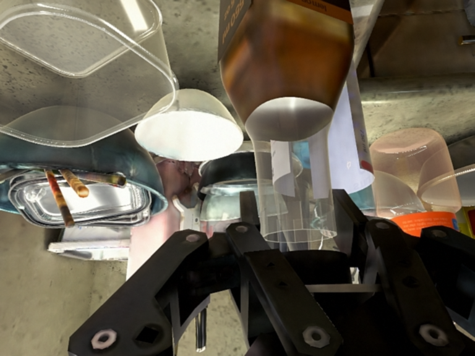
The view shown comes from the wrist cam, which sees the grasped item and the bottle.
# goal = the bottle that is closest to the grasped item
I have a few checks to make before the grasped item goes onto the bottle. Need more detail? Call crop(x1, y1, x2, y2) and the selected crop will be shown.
crop(210, 186, 380, 356)
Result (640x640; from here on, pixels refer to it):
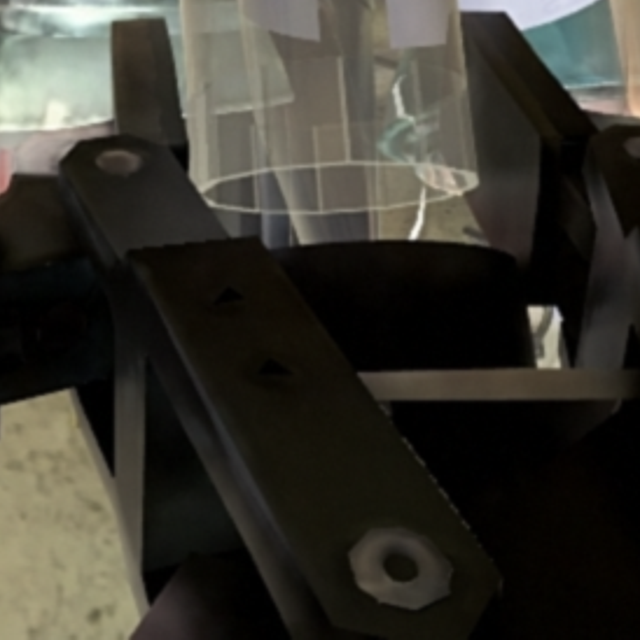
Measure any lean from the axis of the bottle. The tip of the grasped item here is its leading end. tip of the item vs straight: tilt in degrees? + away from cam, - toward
+4°
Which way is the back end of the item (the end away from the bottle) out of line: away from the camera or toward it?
Toward it
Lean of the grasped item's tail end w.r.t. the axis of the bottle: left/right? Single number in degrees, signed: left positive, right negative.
-1
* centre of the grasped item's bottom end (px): [340, 276]
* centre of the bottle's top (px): [332, 190]
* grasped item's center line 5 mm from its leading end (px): [344, 319]
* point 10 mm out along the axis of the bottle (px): [339, 272]
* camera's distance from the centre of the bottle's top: 16.0 cm
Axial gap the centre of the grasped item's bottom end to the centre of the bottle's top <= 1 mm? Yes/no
no
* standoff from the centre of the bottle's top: 11 mm
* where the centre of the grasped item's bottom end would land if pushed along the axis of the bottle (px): [332, 185]
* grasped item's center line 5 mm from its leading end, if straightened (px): [343, 320]
